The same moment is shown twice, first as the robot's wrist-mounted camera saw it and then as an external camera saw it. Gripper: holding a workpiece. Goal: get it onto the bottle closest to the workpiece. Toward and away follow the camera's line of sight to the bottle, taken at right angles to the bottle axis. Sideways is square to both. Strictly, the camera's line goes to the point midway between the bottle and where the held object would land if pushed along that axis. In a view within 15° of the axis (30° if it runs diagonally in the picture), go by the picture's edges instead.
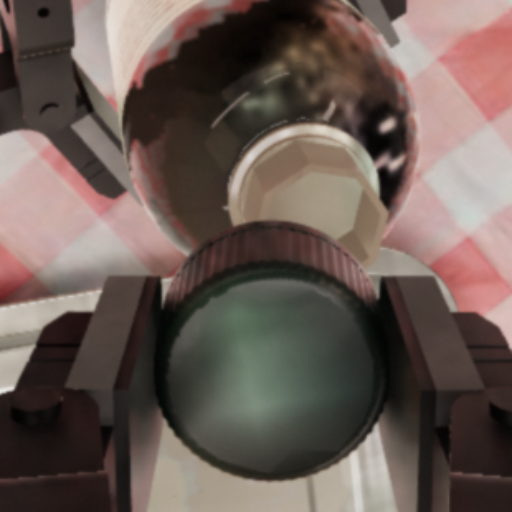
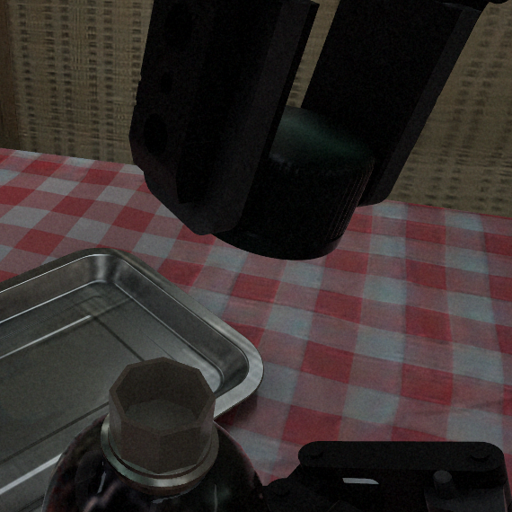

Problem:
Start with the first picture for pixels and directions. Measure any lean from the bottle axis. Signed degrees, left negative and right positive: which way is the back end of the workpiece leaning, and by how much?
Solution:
-7°

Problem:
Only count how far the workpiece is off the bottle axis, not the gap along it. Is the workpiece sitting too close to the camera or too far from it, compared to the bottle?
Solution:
Too close

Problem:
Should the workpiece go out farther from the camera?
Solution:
Yes

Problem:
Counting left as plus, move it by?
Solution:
-13 mm

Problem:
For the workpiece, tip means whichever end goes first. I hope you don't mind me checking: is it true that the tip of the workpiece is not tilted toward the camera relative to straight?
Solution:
Yes

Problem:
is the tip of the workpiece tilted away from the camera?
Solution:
yes
